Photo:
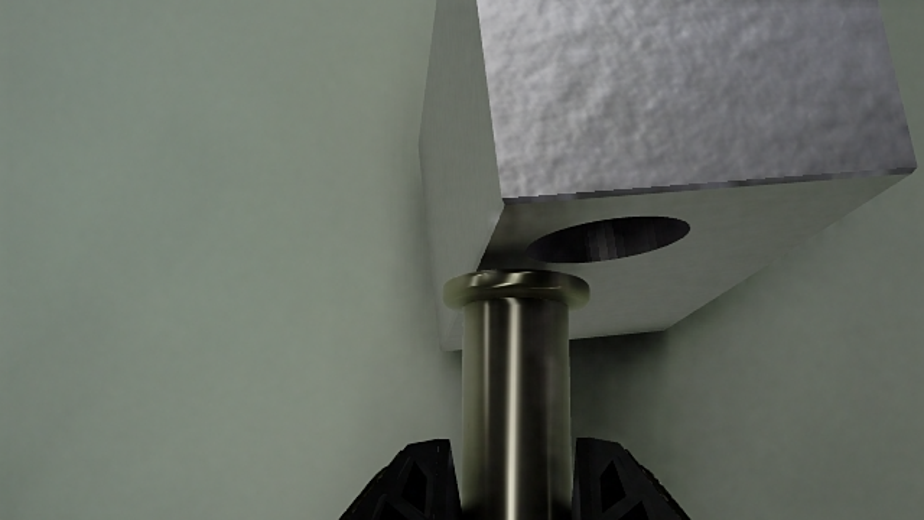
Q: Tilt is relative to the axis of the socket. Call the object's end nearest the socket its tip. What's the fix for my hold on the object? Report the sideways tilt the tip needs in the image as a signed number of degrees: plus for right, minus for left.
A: -6.7°
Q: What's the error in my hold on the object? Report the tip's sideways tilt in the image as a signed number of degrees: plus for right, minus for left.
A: 6.7°
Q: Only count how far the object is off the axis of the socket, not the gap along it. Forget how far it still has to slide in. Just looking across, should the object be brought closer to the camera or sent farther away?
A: closer
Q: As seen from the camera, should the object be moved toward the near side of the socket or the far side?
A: near
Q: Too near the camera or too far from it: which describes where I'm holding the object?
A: Too far from it.
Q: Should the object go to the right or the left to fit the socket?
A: It should go to the right.
